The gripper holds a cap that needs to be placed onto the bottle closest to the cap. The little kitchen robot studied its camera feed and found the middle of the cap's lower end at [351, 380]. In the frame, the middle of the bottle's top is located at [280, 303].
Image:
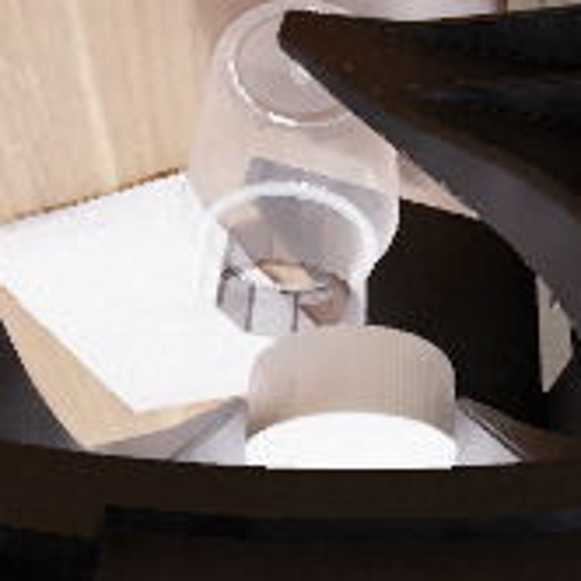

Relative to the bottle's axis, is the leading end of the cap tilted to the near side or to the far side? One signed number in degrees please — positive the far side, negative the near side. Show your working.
Leading end at [351, 380]
10 mm back along its center line: [350, 426]
If it were straight, that would be at [350, 425]
The difference has a component of 0.8 px to the far side
At about 2.78 px/mm, that's 0.8 / 2.78 = 0.3 mm
Its tail end leans asin(0.3 / 10) = 2° that way, so its leading end points to the near side
Answer: -2
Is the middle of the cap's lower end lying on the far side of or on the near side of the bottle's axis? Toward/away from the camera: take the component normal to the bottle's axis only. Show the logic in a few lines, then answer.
Leading end at [351, 380], bottle at [280, 303]
Gap along the axis ≈ 14.4 mm
Pushed straight on, it lands at [352, 320]
Its miss has a component of 12.8 px to the far side
Scale that way ≈ 3.1 px/mm
Offset = 12.8 / 3.1 = 4.1 mm
Answer: Far side
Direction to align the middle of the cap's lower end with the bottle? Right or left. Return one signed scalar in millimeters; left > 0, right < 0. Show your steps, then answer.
Leading end at [351, 380], bottle at [280, 303]
Gap along the axis ≈ 14.4 mm
Pushed straight on, it lands at [352, 320]
Its miss has a component of 72.7 px right
Scale that way ≈ 5.25 px/mm
Offset = 72.7 / 5.25 = 13.8 mm
Answer: 13.8
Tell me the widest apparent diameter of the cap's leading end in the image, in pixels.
203
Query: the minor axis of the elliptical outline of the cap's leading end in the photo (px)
103
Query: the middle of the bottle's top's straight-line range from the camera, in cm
17.7 cm
